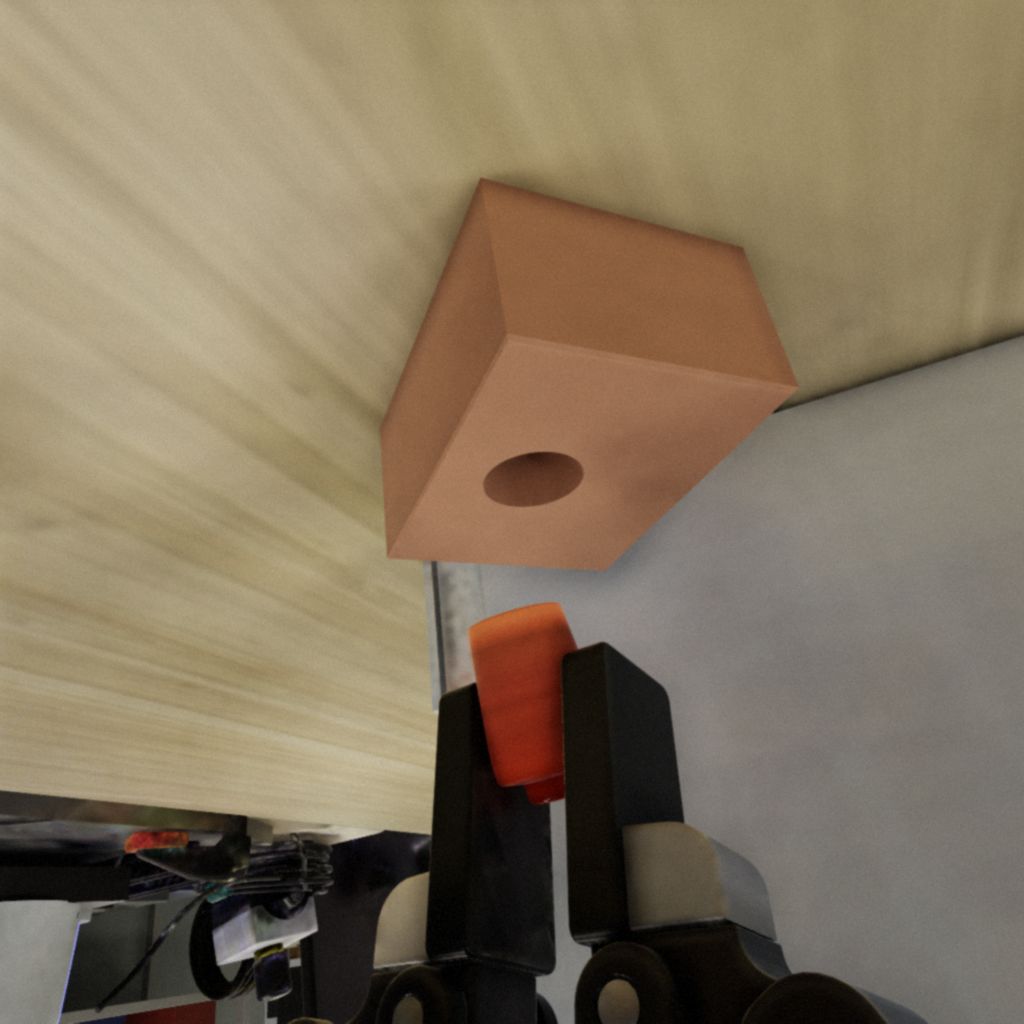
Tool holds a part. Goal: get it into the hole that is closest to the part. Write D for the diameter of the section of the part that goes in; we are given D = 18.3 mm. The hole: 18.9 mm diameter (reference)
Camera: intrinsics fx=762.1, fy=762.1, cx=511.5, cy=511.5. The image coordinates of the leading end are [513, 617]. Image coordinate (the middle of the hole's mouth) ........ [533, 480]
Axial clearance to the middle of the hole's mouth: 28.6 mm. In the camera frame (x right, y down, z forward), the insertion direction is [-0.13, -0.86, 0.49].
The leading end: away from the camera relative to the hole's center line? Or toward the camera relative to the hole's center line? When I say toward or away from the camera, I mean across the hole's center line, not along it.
toward
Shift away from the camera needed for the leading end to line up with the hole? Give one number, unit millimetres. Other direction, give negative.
6.4
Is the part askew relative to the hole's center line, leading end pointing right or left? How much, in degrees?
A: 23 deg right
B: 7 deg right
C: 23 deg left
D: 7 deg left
D
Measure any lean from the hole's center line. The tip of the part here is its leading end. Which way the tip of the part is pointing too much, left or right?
It points too much to the left.
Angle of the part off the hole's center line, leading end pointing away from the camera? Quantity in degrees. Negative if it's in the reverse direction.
-13
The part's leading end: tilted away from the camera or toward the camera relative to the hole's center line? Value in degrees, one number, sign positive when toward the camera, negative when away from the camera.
13
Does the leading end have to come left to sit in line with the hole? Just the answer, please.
no
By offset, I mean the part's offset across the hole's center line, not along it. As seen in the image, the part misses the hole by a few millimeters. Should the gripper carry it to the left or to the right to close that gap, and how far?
To the right, 7.0 mm
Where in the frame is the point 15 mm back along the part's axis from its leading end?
[540, 709]
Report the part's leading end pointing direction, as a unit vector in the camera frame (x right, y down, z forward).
[-0.27, -0.92, 0.28]
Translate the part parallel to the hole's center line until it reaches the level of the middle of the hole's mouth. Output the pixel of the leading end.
[492, 468]
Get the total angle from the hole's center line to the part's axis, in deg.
15 deg
